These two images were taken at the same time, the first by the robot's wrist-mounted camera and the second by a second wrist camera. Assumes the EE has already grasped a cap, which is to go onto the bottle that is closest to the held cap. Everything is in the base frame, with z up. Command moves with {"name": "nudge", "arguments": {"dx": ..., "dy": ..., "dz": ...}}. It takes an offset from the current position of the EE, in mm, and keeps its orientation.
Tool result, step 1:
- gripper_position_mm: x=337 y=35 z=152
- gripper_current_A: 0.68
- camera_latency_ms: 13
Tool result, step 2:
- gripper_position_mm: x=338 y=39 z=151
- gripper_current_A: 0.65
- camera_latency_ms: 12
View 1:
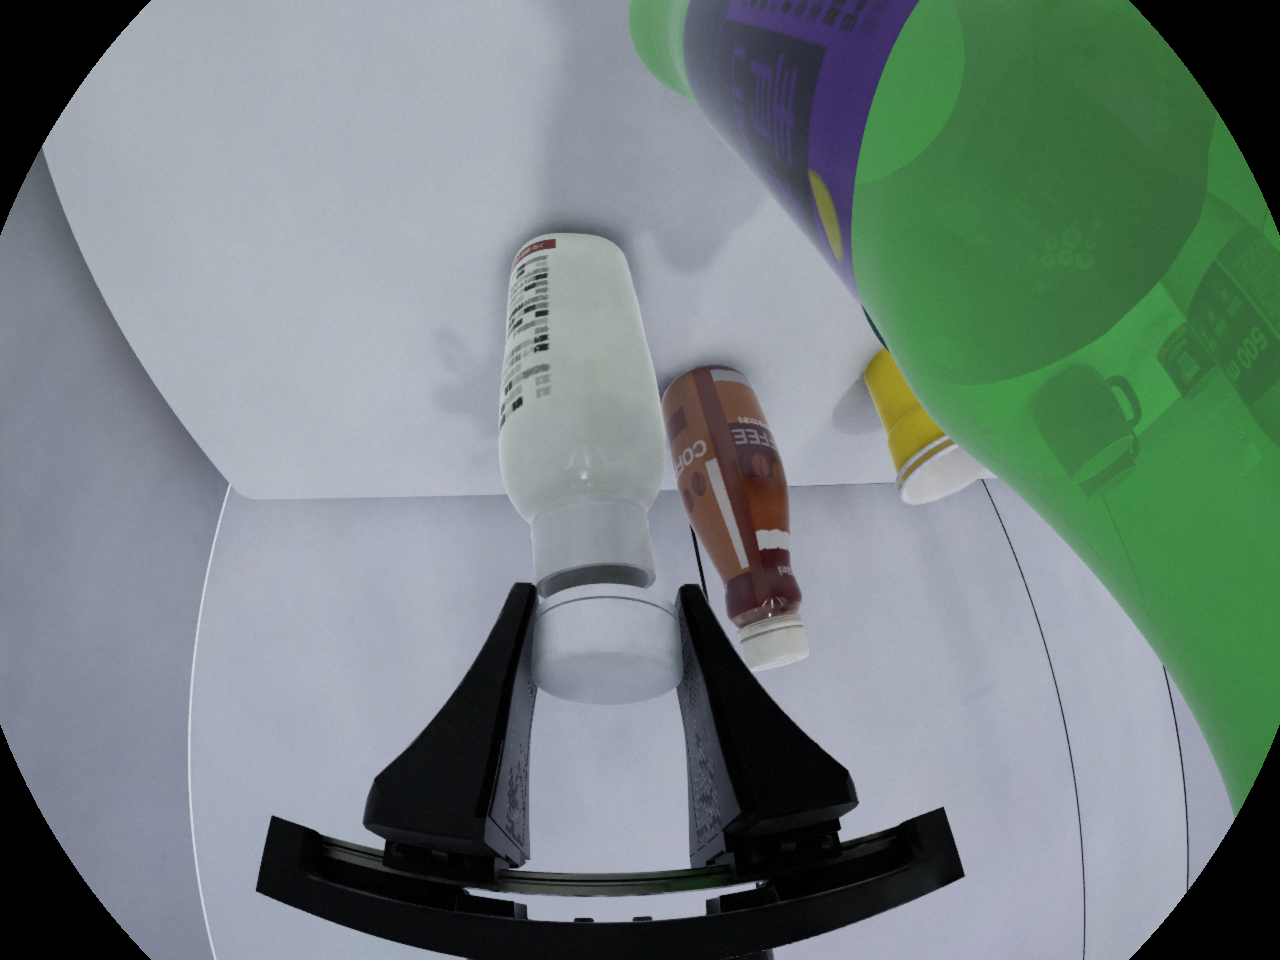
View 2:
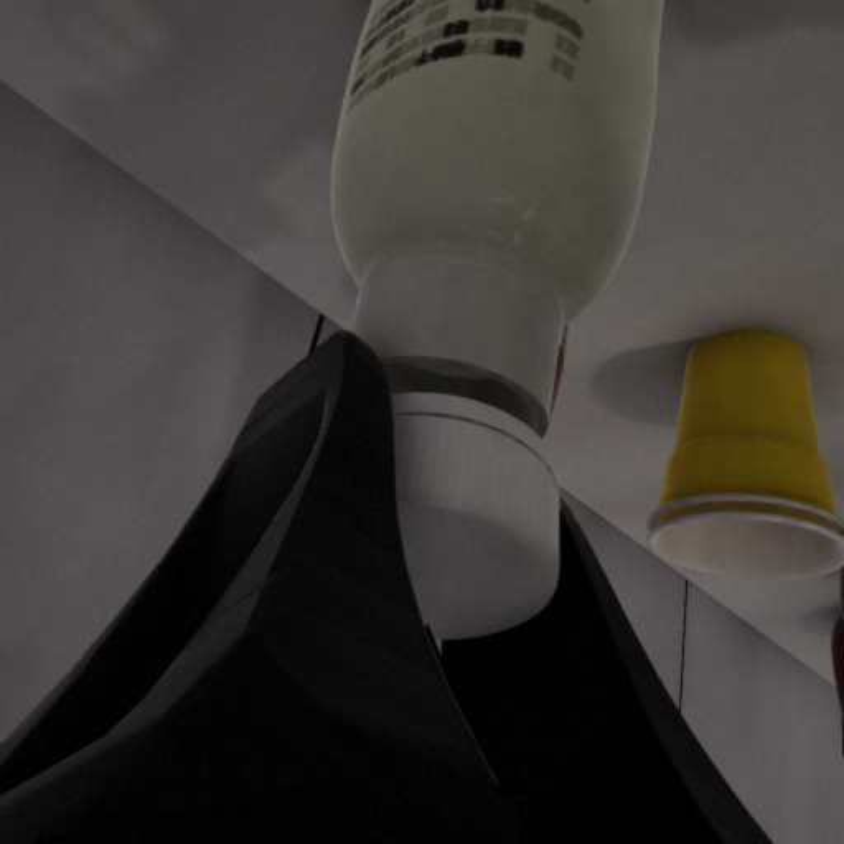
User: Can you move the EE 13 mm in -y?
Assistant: {"name": "nudge", "arguments": {"dx": 0, "dy": -13, "dz": 0}}

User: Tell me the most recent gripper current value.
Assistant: 0.65 A

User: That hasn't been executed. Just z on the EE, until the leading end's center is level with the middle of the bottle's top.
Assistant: {"name": "nudge", "arguments": {"dx": 0, "dy": 0, "dz": -11}}

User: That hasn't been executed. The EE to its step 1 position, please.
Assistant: {"name": "nudge", "arguments": {"dx": -1, "dy": -4, "dz": 1}}
